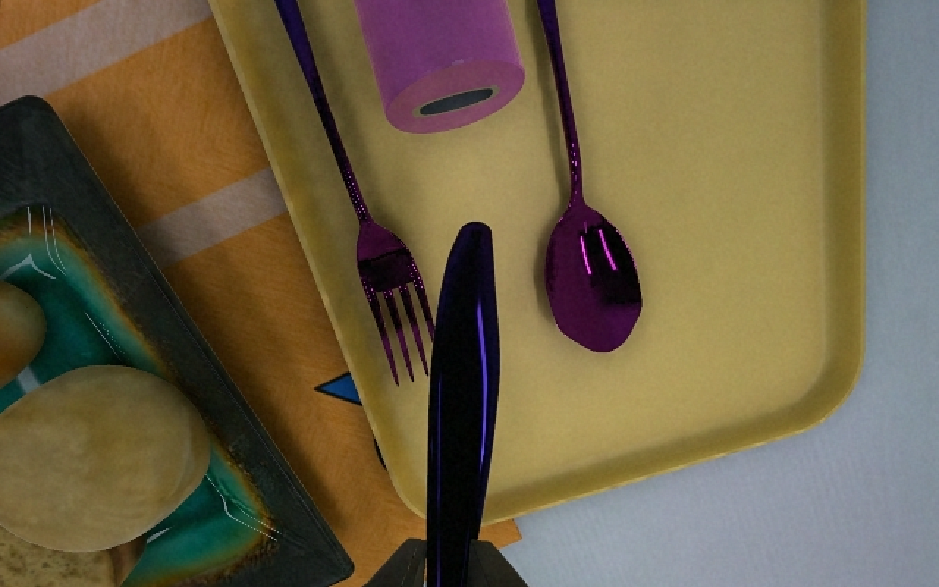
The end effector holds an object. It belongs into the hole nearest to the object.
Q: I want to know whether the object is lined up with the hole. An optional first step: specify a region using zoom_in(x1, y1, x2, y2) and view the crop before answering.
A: zoom_in(260, 0, 700, 440)
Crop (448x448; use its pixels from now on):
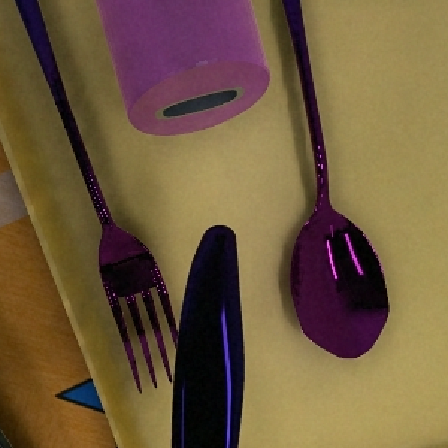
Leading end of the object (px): [220, 224]
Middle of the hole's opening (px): [200, 104]
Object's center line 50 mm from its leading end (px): [205, 422]
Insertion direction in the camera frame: [-0.27, -0.96, -0.05]
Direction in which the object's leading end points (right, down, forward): [0.08, -1.00, -0.06]
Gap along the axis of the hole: 31 mm
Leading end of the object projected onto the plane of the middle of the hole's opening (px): [186, 100]
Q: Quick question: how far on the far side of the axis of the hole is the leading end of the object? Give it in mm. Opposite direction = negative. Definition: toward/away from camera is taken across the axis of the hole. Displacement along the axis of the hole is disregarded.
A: -4
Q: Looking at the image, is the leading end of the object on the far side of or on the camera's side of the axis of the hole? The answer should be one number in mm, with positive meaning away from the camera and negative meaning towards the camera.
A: -4
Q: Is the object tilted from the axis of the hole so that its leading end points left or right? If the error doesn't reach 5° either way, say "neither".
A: Right
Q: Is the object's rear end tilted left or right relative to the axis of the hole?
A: Left
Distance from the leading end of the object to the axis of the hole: 5 mm
